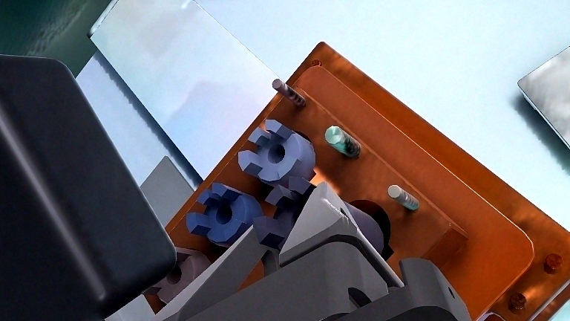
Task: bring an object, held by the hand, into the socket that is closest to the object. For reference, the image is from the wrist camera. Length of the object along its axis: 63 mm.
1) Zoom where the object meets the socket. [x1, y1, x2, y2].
[260, 140, 440, 320]
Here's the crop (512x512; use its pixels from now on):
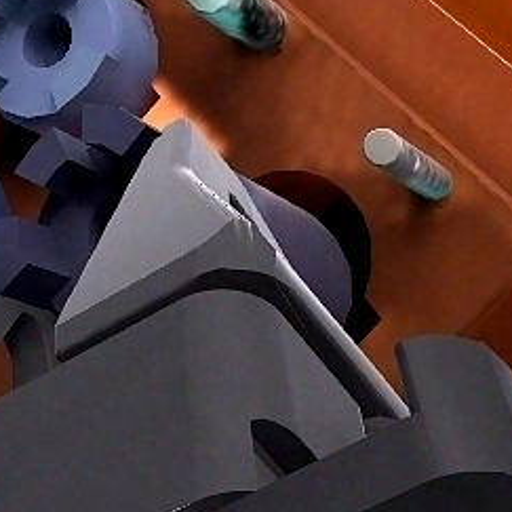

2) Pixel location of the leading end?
(269, 295)

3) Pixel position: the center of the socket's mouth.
(295, 265)

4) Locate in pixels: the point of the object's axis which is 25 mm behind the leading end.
(201, 267)

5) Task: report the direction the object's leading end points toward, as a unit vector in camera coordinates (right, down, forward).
[0.50, 0.29, 0.81]

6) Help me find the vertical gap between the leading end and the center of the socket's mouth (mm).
1.7 mm

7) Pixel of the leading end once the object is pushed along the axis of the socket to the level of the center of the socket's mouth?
(273, 297)

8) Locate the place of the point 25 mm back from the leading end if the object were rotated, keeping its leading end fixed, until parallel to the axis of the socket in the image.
(203, 272)

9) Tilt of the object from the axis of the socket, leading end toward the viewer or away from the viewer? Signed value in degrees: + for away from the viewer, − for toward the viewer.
-1

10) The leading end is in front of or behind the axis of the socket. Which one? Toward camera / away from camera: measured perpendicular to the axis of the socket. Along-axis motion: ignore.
behind

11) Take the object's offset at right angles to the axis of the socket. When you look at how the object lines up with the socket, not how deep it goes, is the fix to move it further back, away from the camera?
No

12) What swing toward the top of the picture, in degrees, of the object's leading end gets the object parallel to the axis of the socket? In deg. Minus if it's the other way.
1

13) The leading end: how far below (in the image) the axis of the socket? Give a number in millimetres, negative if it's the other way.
6.1

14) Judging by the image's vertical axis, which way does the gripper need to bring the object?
Up

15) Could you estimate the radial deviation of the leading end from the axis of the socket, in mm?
6.3 mm
